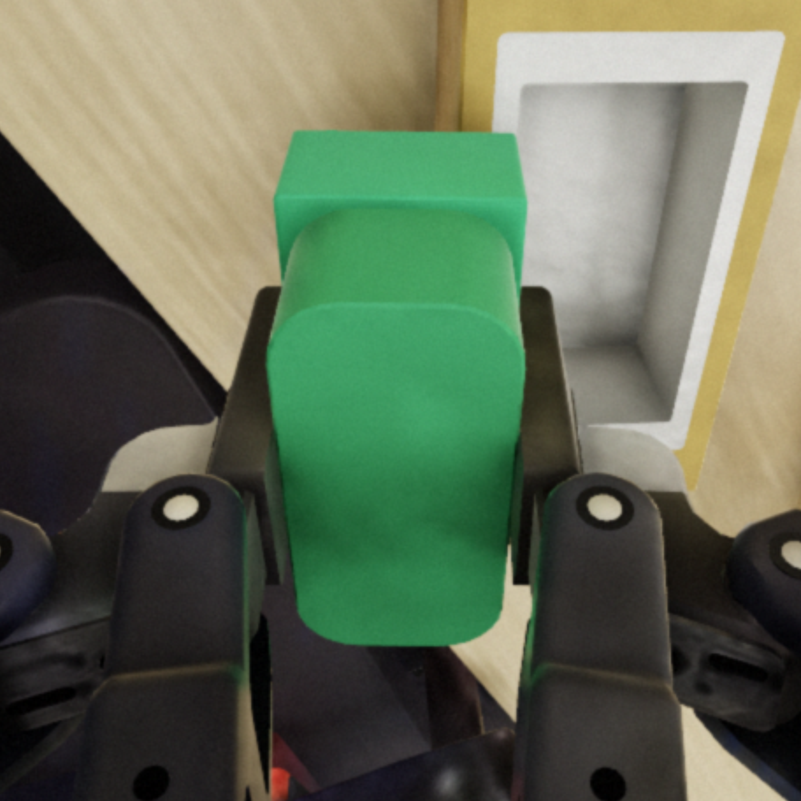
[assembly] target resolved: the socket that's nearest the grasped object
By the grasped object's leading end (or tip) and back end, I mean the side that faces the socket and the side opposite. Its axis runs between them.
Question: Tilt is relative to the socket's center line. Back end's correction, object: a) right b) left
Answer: a
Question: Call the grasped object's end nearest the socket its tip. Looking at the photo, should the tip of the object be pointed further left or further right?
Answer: It should be pointed further left.
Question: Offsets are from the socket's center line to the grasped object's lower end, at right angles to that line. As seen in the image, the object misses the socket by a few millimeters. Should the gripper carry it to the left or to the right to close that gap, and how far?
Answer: To the right, 33 mm
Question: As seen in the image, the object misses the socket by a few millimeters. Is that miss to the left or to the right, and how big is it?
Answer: To the left, 33 mm
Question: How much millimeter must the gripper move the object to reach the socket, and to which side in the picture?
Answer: 33 mm to the right
